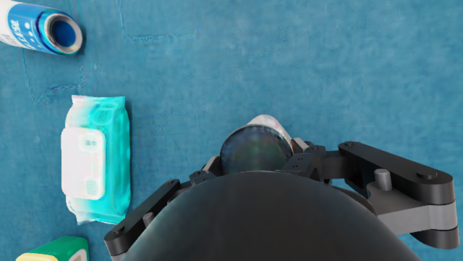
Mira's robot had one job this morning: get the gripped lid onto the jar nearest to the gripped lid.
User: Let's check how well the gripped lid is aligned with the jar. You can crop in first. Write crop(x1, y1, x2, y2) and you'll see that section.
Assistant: crop(220, 80, 330, 190)
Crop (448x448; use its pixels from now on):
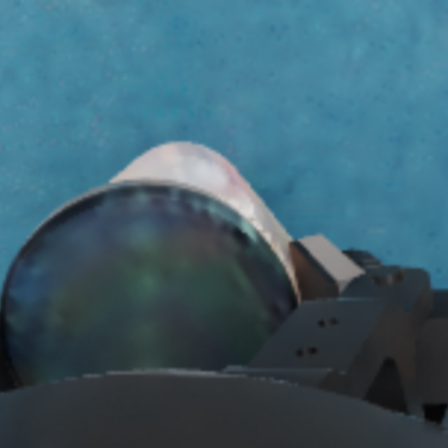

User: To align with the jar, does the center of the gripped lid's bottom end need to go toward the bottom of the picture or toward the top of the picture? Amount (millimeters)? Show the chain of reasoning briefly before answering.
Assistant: Leading end at (147, 319), jar at (172, 301)
Gap along the axis ≈ 20.4 mm
Pushed straight on, it lands at (147, 303)
Its miss has a component of 2.5 px toward the bottom of the picture
Scale that way ≈ 3.8 px/mm
Offset = 2.5 / 3.8 = 0.7 mm
Answer: 0.7 mm up

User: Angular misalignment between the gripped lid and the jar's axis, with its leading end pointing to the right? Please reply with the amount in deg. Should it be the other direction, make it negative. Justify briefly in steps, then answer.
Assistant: Leading end at (147, 319)
10 mm back along its center line: (148, 334)
If it were straight, that would be at (147, 328)
The difference has a component of 0.6 px to the right
At about 4.54 px/mm, that's 0.6 / 4.54 = 0.1 mm
Its tail end leans asin(0.1 / 10) = 1° that way, so its leading end points to the left
Answer: -1

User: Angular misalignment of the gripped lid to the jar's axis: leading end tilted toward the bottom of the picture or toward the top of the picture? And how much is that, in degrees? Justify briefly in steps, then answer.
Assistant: Leading end at (147, 319)
10 mm back along its center line: (148, 334)
If it were straight, that would be at (147, 328)
The difference has a component of 6.5 px toward the bottom of the picture
At about 4.46 px/mm, that's 6.5 / 4.46 = 1.5 mm
Its tail end leans asin(1.5 / 10) = 9° that way, so its leading end points toward the top of the picture
Answer: 9 degrees up

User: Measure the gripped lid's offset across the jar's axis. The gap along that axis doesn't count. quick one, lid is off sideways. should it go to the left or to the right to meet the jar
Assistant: to the right

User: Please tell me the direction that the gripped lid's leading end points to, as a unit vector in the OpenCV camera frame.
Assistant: [0.12, -0.19, 0.97]
